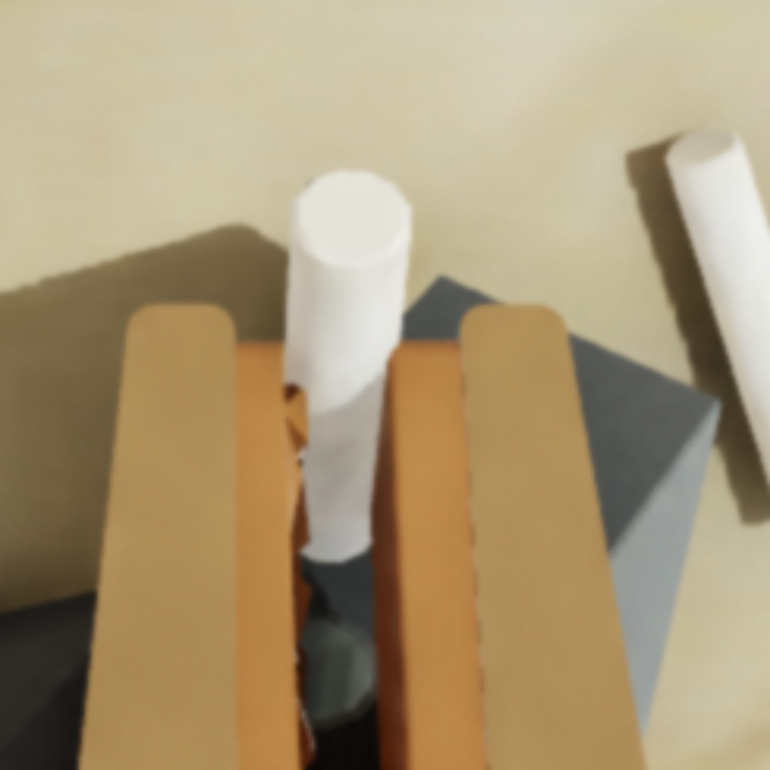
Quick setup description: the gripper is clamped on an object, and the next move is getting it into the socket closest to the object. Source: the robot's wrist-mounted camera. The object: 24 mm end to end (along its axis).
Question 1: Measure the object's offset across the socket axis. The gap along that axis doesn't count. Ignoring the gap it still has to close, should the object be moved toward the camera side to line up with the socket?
Yes
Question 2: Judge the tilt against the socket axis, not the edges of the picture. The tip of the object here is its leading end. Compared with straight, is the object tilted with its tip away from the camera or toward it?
It's tilted with its tip away from the camera.
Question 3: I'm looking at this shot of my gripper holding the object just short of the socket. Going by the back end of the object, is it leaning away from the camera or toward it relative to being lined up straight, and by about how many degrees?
Toward the camera, 15°
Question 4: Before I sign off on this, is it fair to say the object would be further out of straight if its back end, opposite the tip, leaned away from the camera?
No
